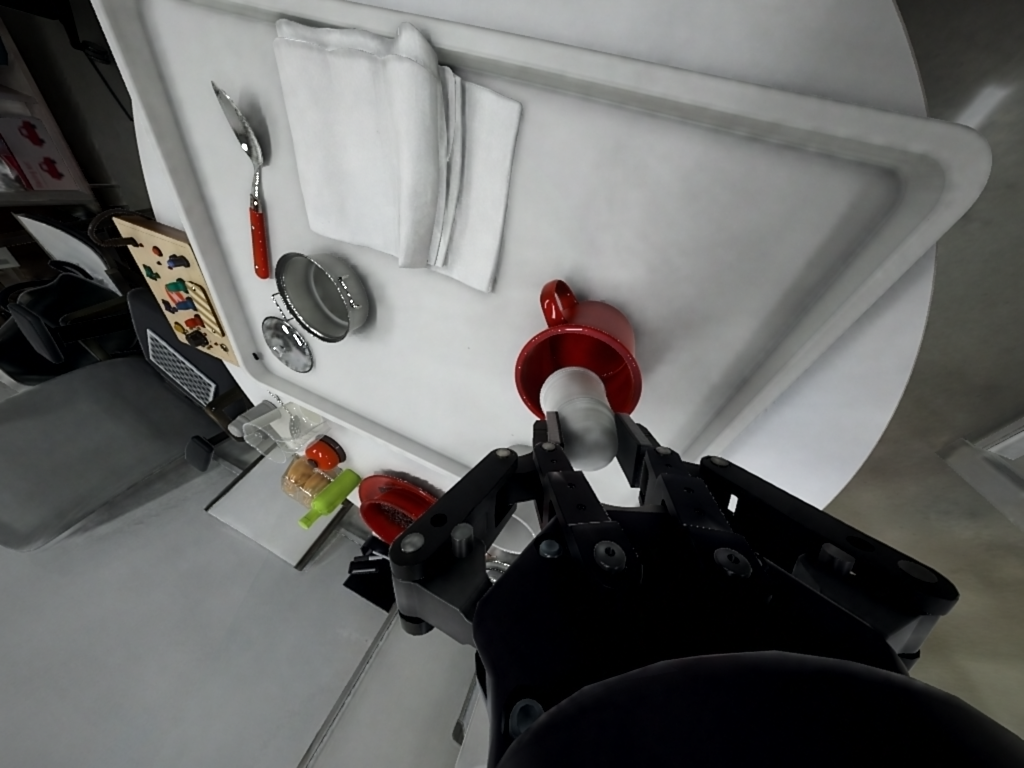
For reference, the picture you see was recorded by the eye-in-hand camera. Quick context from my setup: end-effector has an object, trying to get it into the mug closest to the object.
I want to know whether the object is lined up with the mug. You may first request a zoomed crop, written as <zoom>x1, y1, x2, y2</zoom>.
<zoom>460, 270, 710, 520</zoom>
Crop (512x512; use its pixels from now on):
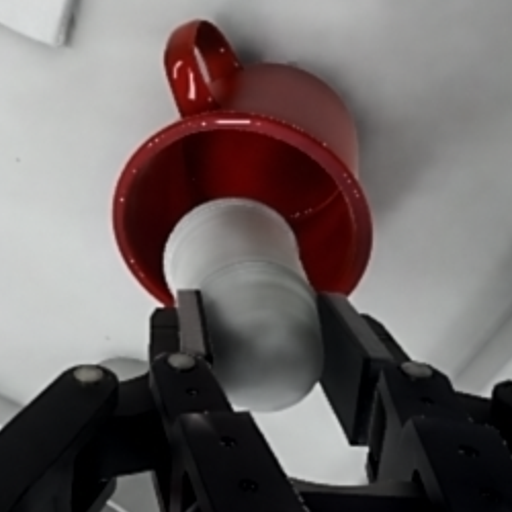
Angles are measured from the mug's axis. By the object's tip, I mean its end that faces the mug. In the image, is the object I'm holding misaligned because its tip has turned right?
No
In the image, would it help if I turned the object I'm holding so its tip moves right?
Yes
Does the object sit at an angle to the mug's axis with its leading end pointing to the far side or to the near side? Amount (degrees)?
Far side, 18°
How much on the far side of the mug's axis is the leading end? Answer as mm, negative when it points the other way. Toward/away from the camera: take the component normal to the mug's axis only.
3.0
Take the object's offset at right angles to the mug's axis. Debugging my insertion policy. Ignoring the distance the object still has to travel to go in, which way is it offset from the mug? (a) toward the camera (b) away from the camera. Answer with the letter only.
b
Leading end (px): [230, 260]
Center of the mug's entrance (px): [232, 237]
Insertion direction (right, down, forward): [0.35, -0.51, 0.78]
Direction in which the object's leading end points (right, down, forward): [0.06, -0.32, 0.95]
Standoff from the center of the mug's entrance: 9.8 mm
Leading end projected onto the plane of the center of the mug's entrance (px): [235, 245]
